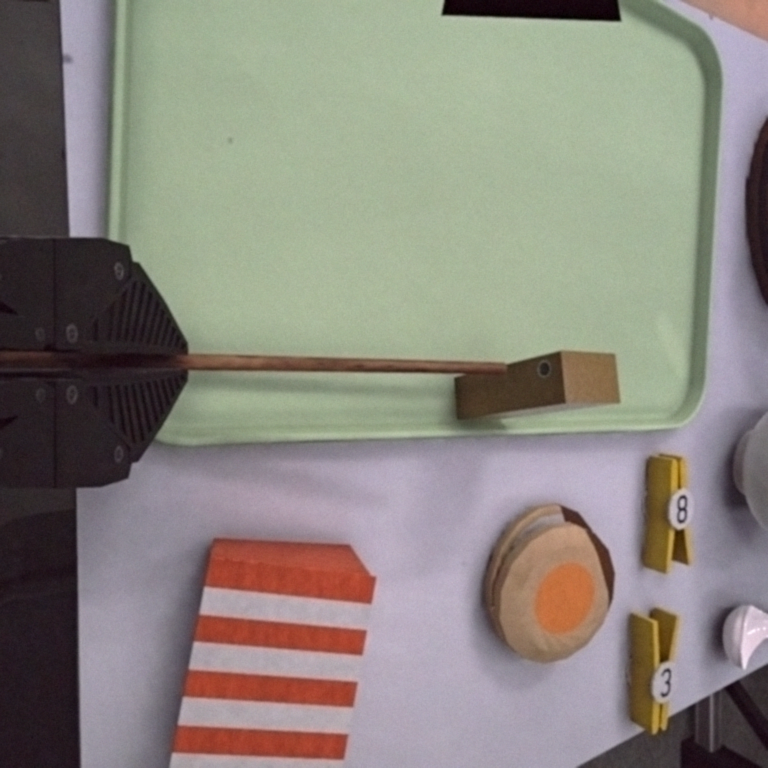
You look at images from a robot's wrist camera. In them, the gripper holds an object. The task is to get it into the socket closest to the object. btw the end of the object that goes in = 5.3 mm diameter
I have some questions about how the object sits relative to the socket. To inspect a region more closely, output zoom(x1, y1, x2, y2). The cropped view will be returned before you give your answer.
zoom(430, 310, 580, 460)
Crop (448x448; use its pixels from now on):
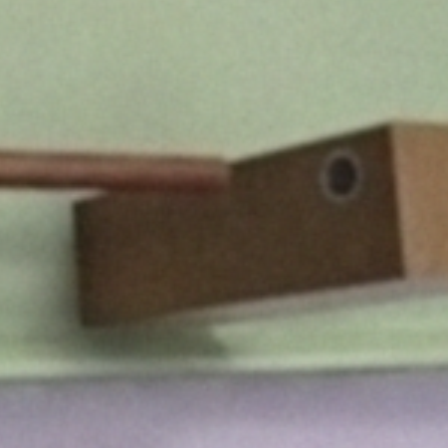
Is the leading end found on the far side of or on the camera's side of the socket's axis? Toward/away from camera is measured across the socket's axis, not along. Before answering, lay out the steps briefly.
Leading end at [223, 174], socket at [341, 175]
Gap along the axis ≈ 14.7 mm
Pushed straight in, it lands at [299, 177]
Its miss has a component of 42.0 px away from the camera
Scale that way ≈ 5.11 px/mm
Offset = 42.0 / 5.11 = 8.2 mm
Final answer: far side
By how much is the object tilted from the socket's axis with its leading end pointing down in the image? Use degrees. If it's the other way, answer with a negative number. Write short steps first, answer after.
Leading end at [223, 174]
30 mm back along its center line: [27, 170]
If it were straight, that would be at [52, 167]
The difference has a component of 3.9 px down in the image
At about 7.44 px/mm, that's 3.9 / 7.44 = 0.5 mm
Its back end leans asin(0.5 / 30) = 1° that way, so its leading end points up in the image
Final answer: -1
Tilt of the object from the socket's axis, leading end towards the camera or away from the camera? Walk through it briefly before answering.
If it were straight, the object would be seen about 48° from end-on
It's seen about 61° from end-on
Its back end leans 61 - 48 = 13° away from the camera, so its leading end points towards the camera
Final answer: towards
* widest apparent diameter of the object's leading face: 36 px
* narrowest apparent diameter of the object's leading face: 18 px
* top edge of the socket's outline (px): [342, 154]
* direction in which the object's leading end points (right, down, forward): [0.95, 0.01, 0.30]
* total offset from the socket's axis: 8.2 mm
